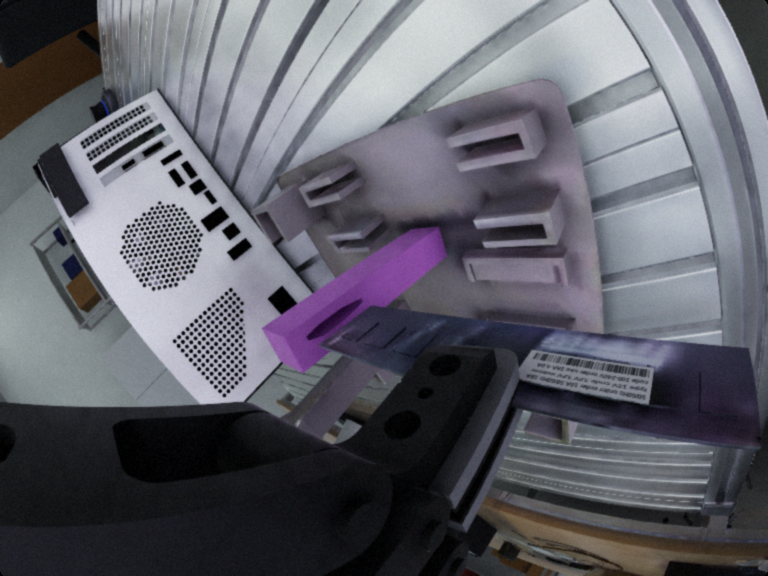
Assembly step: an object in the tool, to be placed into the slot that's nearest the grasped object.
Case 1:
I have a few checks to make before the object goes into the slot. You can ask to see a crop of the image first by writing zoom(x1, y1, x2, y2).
zoom(220, 70, 650, 500)
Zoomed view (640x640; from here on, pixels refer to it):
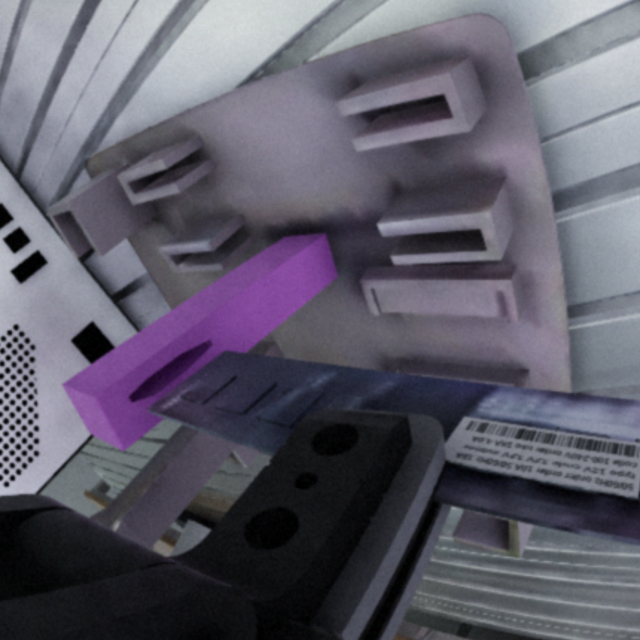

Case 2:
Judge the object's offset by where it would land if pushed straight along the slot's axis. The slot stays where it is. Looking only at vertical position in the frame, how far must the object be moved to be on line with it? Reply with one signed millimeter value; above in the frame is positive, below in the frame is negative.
+1.7 mm

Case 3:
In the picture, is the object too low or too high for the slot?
It's too low in the picture.

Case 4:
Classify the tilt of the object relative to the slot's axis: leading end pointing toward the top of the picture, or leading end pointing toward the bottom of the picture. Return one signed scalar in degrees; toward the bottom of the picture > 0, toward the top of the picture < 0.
0

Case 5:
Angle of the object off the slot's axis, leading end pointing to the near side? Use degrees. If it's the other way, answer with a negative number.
0

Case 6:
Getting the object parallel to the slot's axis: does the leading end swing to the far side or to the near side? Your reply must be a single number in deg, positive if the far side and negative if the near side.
0

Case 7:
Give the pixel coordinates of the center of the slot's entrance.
(173, 370)

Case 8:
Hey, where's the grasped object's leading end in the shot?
(188, 379)

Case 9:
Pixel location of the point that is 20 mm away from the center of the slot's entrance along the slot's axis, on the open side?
(220, 380)

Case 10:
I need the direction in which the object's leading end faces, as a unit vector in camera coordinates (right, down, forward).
[-0.69, -0.06, 0.72]

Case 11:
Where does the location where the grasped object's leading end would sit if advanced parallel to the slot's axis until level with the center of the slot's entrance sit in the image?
(171, 376)

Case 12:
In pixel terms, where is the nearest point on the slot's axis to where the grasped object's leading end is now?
(190, 373)
